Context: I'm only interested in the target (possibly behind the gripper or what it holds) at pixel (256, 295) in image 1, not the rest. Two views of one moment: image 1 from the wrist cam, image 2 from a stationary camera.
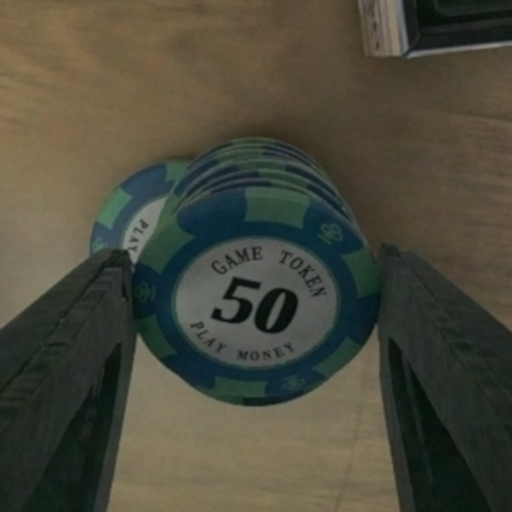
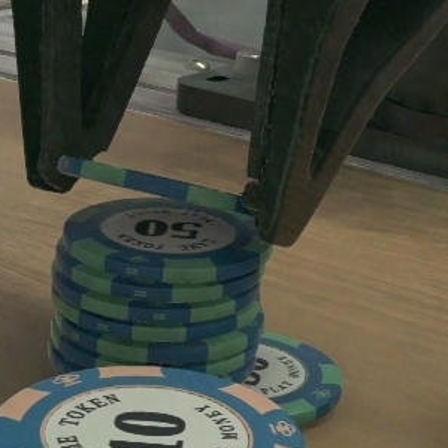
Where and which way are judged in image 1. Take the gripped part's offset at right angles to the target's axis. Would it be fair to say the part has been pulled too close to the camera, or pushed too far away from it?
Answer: pulled

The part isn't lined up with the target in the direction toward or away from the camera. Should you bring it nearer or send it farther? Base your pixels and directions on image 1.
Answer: Farther

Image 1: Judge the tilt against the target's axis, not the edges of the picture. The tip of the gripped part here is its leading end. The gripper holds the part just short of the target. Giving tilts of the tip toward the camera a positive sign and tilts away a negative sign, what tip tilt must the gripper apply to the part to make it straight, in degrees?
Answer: -20°

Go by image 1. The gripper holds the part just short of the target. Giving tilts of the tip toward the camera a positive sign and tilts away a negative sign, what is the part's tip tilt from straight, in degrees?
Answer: +20°
